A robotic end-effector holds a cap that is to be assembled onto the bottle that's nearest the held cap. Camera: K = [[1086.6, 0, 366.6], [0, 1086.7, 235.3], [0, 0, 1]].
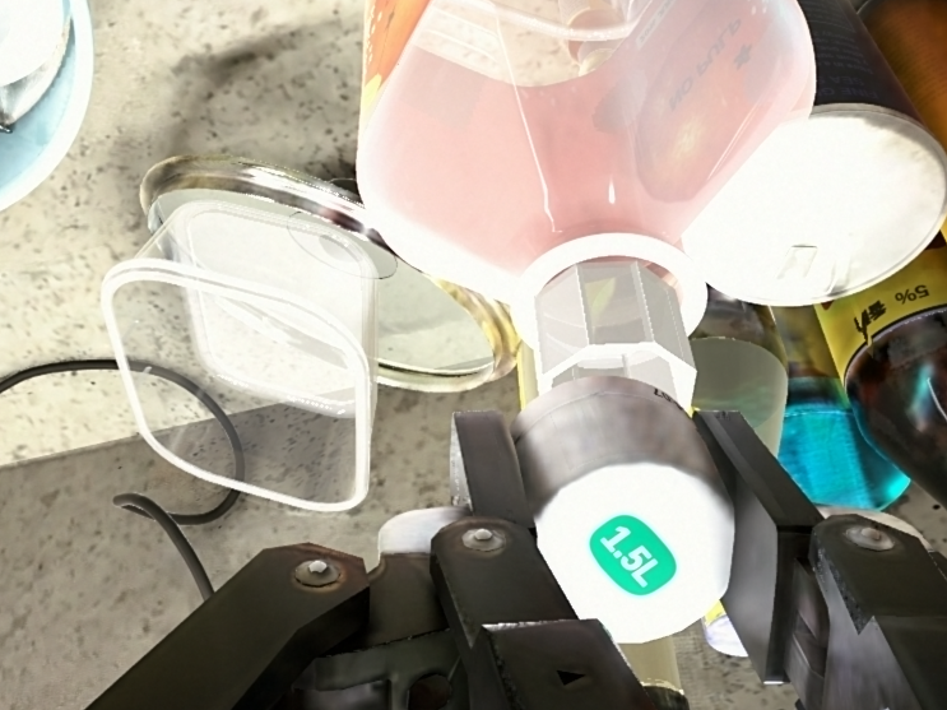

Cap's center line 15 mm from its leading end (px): x=620, y=523
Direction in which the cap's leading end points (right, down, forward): [0.00, -0.32, 0.95]
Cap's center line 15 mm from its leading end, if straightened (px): x=613, y=555
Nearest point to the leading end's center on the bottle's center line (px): x=629, y=464
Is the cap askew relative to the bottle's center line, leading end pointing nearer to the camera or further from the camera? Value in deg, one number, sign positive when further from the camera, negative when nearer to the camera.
+23
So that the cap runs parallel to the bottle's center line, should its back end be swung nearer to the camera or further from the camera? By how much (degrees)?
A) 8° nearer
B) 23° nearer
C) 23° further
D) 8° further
C
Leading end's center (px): x=599, y=467
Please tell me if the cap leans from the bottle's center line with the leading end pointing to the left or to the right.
Left
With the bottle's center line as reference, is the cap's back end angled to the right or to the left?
Right
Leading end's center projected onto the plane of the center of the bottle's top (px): x=588, y=396
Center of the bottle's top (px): x=616, y=393
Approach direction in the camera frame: [0.03, -0.68, 0.73]
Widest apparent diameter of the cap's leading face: 209 px
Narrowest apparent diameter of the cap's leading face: 178 px
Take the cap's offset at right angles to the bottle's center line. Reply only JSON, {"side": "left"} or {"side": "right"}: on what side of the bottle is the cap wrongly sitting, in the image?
{"side": "left"}
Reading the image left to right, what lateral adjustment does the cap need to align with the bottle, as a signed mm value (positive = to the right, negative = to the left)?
+4.5 mm
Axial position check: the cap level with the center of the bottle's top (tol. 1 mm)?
No
